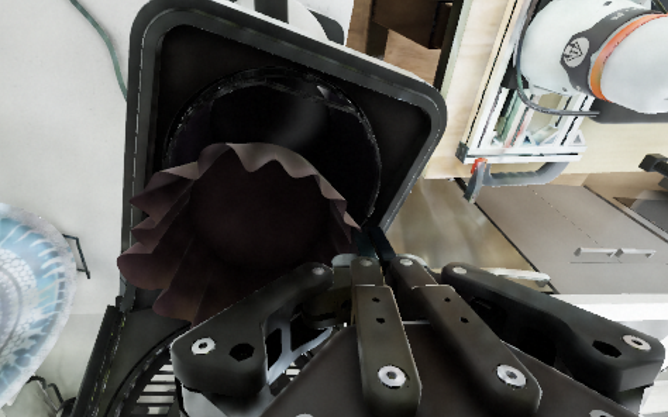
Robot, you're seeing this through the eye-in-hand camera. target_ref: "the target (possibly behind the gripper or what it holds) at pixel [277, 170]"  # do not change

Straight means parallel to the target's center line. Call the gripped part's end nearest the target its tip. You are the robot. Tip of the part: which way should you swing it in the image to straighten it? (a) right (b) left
b
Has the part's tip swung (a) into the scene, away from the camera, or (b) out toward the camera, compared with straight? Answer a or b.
a
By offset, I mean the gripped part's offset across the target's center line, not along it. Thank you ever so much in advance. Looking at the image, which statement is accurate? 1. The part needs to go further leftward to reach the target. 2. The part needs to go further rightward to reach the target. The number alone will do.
2
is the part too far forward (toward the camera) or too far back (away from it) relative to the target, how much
too far back, 17.0 mm
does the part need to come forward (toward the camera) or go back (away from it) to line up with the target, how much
forward, 17.0 mm
